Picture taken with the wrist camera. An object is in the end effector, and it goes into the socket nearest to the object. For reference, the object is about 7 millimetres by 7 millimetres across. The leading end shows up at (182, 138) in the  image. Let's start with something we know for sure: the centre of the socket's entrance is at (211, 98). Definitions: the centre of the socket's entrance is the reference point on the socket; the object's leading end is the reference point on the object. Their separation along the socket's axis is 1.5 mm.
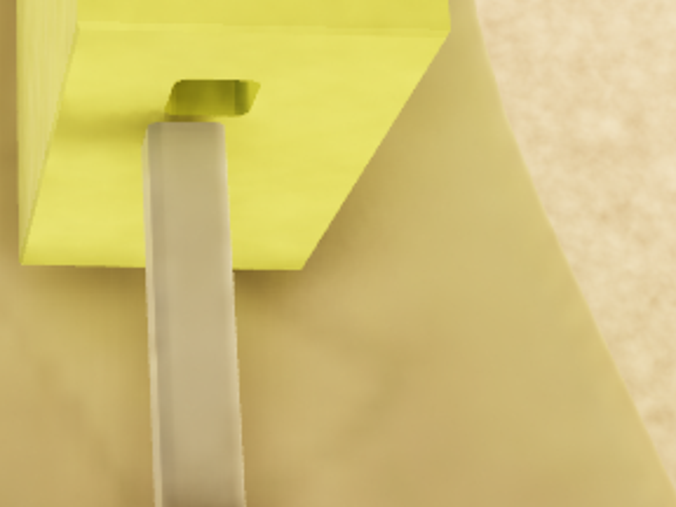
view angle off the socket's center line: 65°

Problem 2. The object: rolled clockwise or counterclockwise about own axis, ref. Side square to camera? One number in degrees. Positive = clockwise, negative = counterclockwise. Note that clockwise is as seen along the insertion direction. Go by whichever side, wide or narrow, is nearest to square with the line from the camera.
+9
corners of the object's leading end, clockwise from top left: (148, 121), (226, 122), (215, 154), (139, 154)
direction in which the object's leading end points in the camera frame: [0.01, -0.94, 0.35]
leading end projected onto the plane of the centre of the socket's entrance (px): (181, 123)

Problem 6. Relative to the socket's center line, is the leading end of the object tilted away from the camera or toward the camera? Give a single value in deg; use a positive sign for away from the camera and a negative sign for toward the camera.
+1

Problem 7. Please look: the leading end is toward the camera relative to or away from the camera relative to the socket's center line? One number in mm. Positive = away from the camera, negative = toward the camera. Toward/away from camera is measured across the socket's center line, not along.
+5
